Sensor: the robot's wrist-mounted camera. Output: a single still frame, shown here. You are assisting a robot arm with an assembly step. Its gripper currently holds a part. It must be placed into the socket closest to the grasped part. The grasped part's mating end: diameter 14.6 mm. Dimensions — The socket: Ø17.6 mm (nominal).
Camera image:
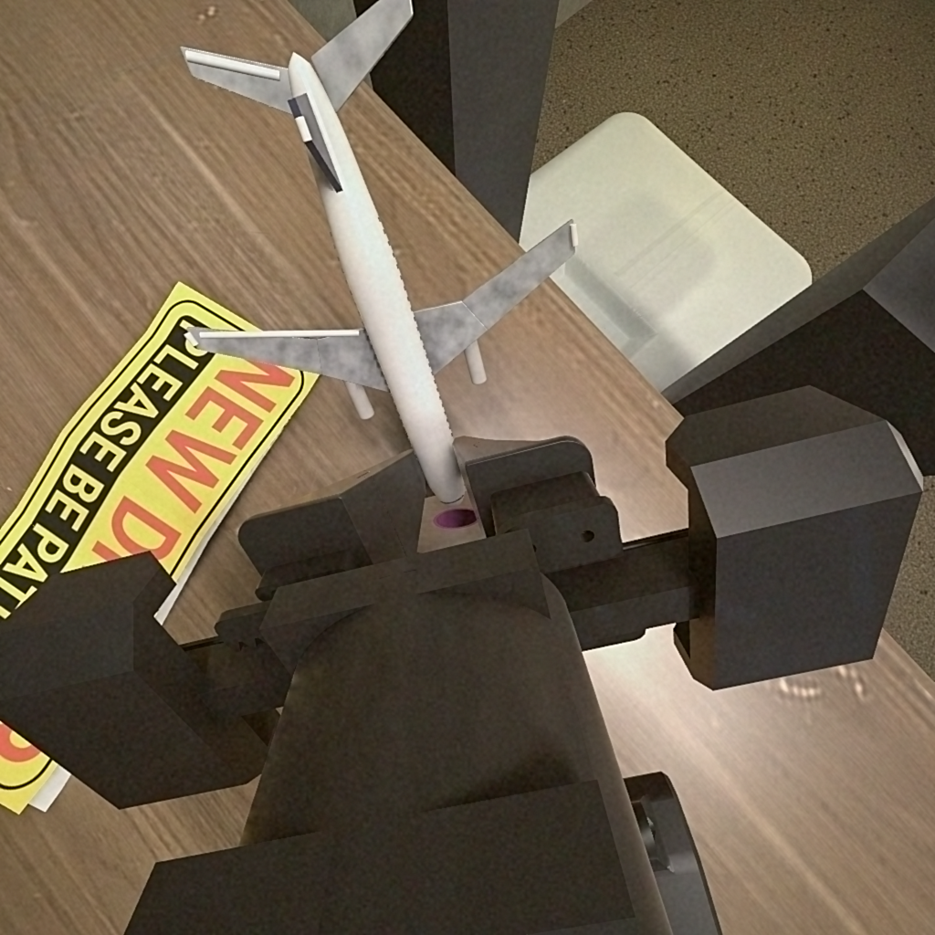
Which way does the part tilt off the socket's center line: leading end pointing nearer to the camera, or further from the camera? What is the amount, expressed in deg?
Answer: Further, 17.6 deg
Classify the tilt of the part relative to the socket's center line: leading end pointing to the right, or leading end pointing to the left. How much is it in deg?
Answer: Right, 10.5 deg
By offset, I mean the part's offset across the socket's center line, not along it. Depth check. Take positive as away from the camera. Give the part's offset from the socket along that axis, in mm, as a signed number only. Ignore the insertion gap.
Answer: +4.5
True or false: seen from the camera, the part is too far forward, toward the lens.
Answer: False
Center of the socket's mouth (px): [457, 517]
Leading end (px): [455, 504]
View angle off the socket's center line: 65.5 deg
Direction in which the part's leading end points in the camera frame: [0.25, 0.77, 0.58]
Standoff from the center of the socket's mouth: 4.1 mm
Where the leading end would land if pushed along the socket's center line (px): [456, 513]
